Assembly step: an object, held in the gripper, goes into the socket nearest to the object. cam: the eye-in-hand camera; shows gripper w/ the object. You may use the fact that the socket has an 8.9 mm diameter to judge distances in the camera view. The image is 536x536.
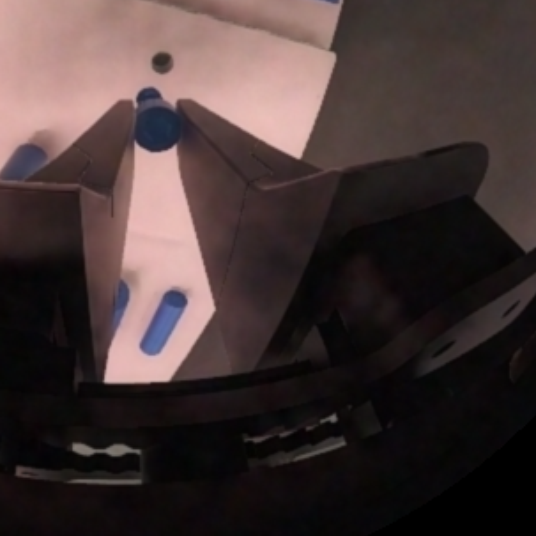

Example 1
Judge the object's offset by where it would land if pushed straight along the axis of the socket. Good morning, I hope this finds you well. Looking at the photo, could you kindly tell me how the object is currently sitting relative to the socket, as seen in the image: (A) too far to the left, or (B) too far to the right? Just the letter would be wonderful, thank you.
A
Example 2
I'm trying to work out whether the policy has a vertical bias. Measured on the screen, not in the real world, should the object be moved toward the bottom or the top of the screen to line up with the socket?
Top
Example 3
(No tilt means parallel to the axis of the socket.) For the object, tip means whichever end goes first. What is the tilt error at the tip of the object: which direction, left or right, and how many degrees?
Left, 4°
